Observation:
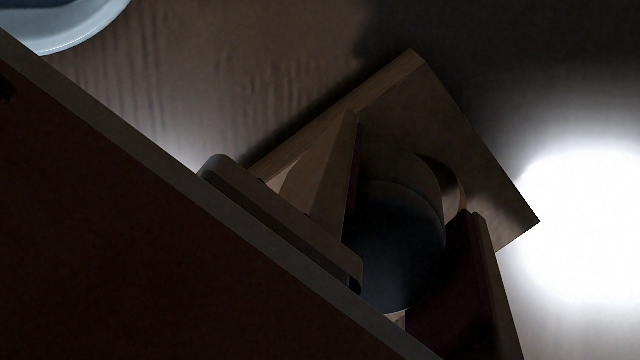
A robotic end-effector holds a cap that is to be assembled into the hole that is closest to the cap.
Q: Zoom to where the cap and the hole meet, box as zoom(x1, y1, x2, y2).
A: zoom(180, 0, 510, 330)
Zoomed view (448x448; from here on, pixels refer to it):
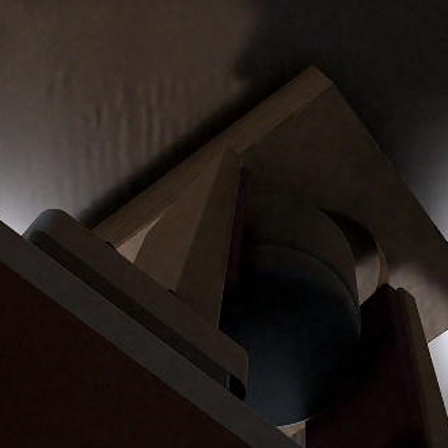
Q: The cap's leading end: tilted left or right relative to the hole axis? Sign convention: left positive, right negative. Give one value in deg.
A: -8
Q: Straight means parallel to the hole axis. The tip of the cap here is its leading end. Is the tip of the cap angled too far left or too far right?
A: Too far right
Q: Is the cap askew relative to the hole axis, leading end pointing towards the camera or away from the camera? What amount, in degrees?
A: towards, 7°
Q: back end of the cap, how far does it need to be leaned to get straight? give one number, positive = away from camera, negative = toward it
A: -7°
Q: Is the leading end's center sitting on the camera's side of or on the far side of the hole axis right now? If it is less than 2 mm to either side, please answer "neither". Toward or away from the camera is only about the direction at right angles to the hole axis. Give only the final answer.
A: camera's side
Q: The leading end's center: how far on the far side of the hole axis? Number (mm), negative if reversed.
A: -10.9
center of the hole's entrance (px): (308, 285)
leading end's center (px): (267, 275)
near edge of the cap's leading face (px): (241, 197)
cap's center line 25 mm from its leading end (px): (263, 346)
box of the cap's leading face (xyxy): [180, 194, 354, 349]
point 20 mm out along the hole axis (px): (320, 320)
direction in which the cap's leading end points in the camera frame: [0.09, -0.42, 0.90]
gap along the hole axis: 19.3 mm
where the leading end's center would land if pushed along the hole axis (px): (260, 245)
